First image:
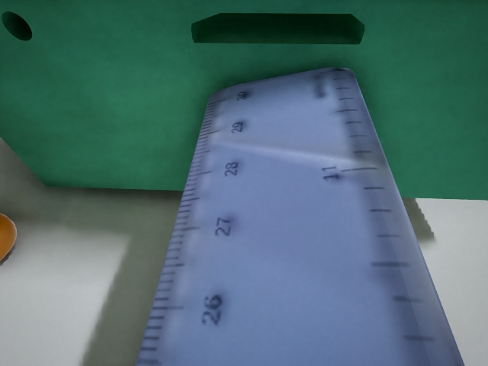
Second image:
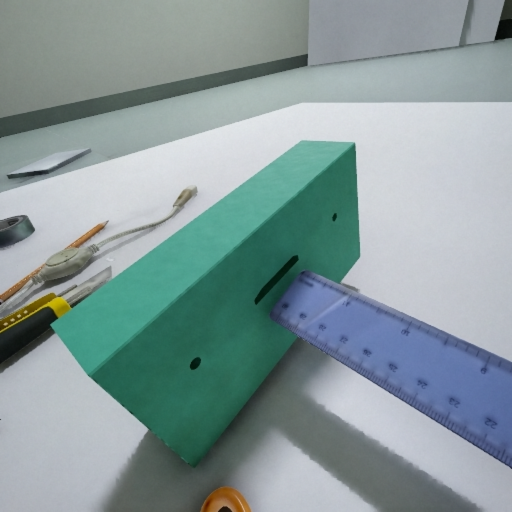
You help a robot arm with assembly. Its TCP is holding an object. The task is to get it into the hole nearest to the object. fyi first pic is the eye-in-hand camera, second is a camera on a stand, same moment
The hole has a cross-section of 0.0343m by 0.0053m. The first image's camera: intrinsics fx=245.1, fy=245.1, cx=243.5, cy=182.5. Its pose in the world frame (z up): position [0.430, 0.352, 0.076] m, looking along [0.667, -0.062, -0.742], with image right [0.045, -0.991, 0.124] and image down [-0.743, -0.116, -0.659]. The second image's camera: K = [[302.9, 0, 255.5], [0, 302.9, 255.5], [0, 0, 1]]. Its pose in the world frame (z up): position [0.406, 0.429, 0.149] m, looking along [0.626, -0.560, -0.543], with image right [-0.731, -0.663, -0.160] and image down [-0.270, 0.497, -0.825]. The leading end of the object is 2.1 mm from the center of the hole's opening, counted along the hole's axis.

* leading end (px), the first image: (274, 79)
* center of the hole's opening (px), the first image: (276, 29)
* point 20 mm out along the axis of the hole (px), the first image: (283, 74)
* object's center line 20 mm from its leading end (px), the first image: (274, 142)
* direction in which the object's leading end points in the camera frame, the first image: [0.08, -0.79, 0.61]
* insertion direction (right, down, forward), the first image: [0.05, -0.74, 0.67]
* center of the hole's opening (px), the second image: (277, 277)
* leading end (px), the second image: (284, 291)
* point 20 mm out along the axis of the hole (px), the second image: (313, 291)
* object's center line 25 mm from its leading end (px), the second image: (329, 315)
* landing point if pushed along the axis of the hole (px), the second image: (281, 290)
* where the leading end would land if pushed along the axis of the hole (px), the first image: (273, 75)
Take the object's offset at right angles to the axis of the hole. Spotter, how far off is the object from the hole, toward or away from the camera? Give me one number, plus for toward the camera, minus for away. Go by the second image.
-7.7 mm
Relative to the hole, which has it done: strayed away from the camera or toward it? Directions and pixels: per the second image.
away
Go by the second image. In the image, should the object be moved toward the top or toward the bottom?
Top
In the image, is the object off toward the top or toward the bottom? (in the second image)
Bottom
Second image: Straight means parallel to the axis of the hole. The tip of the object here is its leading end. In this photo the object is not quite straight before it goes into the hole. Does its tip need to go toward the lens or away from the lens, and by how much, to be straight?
Away from the lens, 3°
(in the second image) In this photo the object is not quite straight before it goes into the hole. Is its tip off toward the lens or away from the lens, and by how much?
Toward the lens, 3°
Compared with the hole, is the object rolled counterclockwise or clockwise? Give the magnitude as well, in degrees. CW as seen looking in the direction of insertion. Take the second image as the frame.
counterclockwise, 14°
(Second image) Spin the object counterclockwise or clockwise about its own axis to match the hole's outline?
clockwise
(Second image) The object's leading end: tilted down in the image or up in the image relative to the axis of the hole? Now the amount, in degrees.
up, 4°
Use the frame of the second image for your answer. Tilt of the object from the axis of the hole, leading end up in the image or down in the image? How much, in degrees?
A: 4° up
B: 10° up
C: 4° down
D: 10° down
A
